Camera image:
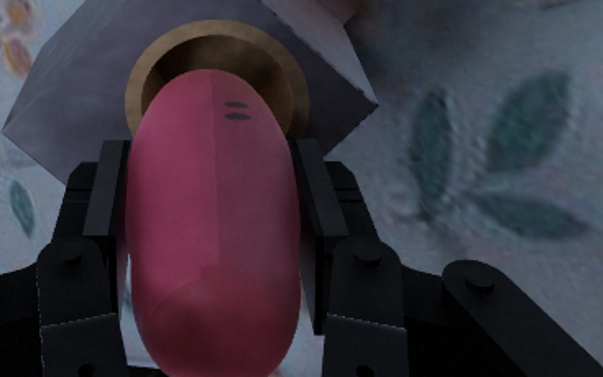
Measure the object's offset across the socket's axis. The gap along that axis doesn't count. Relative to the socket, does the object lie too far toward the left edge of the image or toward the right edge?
It lies too far toward the left edge.
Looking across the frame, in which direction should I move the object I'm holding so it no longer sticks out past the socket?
To the right.
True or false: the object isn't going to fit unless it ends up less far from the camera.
True
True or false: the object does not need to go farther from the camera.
True
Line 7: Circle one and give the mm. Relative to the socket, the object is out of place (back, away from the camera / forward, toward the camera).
Back, away from the camera, 4 mm
